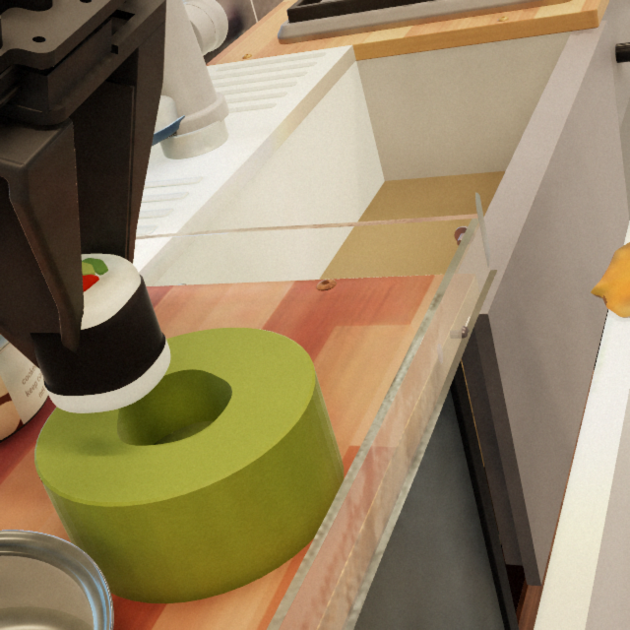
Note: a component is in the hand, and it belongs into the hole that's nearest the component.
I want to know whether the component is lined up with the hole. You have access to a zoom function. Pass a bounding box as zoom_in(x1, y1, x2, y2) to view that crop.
zoom_in(0, 220, 370, 590)
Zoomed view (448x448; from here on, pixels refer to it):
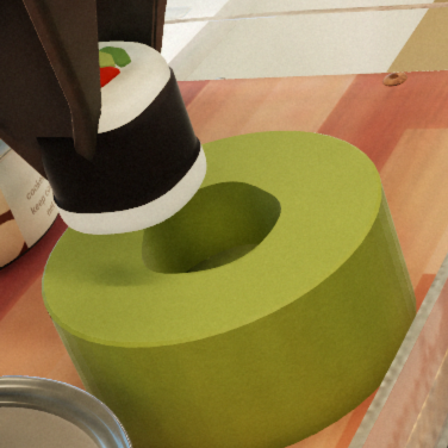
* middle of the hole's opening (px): [210, 225]
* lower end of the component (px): [136, 188]
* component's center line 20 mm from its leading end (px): [107, 114]
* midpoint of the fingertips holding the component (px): [100, 150]
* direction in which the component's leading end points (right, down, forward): [0.20, 0.81, 0.55]
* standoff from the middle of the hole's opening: 20.0 mm
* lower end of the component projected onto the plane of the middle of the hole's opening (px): [166, 259]
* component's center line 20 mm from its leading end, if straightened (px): [104, 111]
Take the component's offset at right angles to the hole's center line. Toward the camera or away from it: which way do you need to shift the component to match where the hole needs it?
Away
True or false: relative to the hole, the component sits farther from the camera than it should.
False
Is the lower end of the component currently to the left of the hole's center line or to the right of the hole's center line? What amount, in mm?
left, 12.3 mm
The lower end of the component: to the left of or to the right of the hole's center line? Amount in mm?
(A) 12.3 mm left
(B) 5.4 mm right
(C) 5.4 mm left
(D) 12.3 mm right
A
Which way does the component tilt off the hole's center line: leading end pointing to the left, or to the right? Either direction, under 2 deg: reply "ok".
ok
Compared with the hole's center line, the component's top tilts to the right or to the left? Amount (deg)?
right, 1 deg
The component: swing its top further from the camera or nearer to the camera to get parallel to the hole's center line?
further
